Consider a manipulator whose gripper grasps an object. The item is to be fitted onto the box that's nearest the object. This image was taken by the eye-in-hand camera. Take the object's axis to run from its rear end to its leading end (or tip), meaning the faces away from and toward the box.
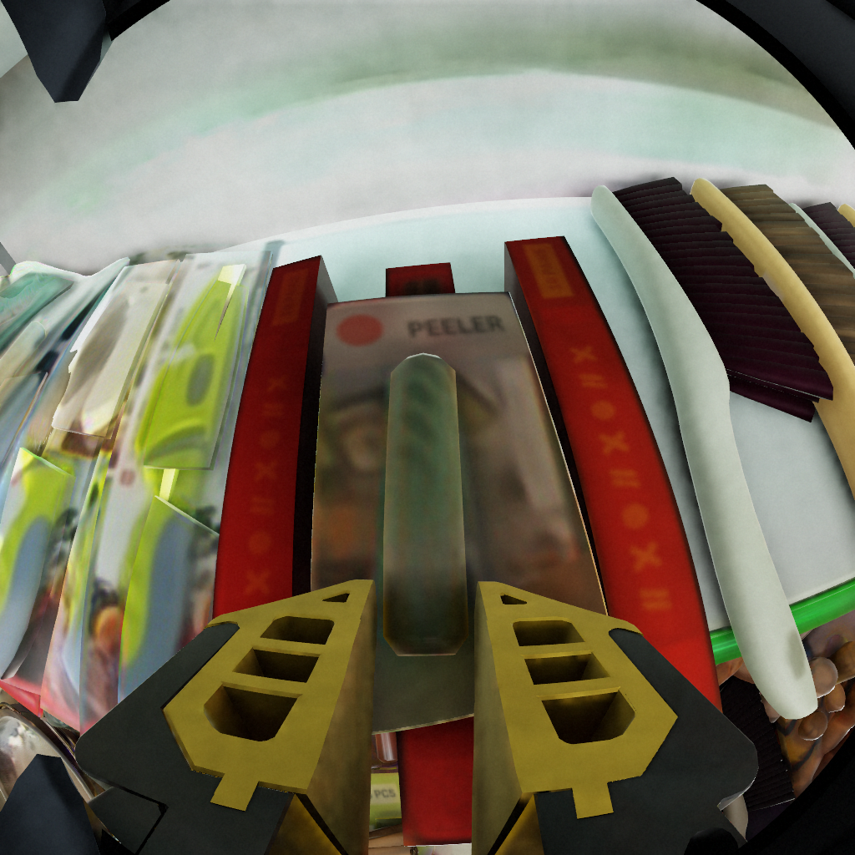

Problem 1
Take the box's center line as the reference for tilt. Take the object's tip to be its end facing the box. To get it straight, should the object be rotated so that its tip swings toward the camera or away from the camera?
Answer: Toward the camera
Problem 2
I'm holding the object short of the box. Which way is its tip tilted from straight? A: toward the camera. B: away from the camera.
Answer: B
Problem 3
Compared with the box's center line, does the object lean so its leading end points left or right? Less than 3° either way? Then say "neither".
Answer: Left
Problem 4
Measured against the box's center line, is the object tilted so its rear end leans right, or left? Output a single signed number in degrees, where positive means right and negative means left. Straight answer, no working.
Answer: 7
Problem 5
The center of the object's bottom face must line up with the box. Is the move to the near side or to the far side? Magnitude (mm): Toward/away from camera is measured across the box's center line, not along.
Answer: Far side, 0.1 mm
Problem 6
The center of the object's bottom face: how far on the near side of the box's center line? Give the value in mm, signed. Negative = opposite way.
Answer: 0.1
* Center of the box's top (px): [434, 479]
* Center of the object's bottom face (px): [431, 469]
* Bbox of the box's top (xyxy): [383, 259, 524, 847]
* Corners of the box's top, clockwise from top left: [383, 268], [450, 259], [524, 840], [402, 847]
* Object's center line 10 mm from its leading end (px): [431, 452]
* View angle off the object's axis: 26°
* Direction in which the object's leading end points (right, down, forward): [0.00, 0.53, 0.85]
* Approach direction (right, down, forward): [0.12, 0.53, 0.84]
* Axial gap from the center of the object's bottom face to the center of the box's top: 6.4 mm
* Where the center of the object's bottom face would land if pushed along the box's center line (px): [433, 479]
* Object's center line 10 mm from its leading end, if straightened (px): [426, 452]
